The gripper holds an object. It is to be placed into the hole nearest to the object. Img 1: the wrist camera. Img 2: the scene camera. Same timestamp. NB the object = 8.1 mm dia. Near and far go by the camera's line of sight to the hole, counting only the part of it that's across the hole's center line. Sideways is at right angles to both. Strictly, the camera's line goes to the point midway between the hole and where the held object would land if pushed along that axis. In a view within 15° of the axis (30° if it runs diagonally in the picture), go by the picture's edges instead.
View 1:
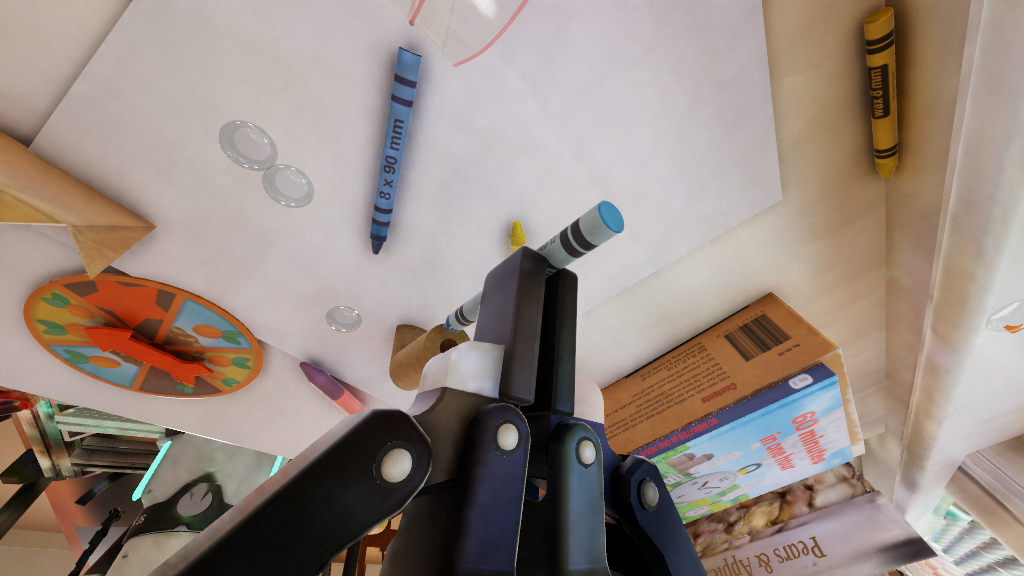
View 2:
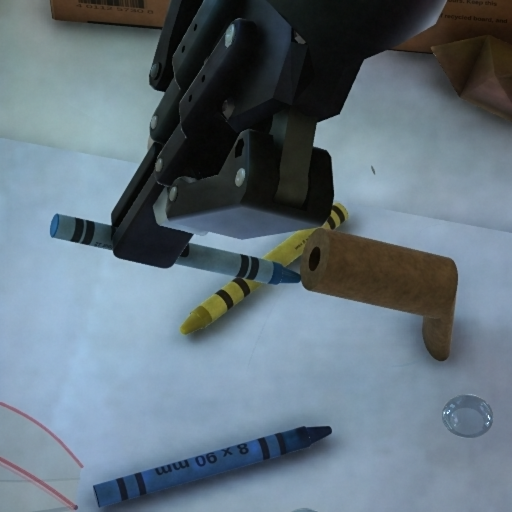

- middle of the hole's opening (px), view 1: (449, 348)
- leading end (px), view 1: (445, 328)
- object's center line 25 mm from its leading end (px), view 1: (472, 310)
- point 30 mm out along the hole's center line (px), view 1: (484, 329)
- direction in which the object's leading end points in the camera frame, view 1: [-0.55, 0.36, 0.76]
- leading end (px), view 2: (300, 279)
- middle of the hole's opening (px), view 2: (314, 258)
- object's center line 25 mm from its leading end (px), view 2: (235, 264)
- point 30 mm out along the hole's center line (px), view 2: (236, 240)
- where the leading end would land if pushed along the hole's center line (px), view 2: (307, 280)
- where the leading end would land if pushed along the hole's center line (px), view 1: (443, 330)
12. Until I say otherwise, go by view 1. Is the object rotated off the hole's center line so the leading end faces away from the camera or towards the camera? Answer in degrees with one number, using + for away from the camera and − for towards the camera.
0
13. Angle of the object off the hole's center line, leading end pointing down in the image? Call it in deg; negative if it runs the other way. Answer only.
0
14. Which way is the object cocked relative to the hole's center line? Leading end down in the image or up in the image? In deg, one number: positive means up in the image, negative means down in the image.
0
